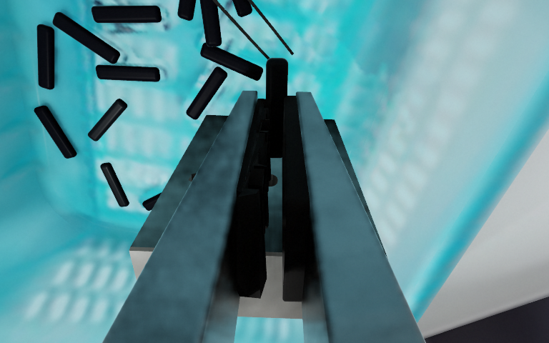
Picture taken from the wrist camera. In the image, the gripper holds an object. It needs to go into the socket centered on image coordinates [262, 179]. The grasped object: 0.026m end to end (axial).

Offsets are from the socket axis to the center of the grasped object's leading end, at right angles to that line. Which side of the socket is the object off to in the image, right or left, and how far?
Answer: Right, 3.4 mm
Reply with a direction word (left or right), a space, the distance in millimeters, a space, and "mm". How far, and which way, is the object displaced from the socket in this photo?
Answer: right 3.4 mm
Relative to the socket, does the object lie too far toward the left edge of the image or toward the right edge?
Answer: It lies too far toward the right edge.
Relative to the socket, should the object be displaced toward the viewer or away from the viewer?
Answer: Away from the viewer
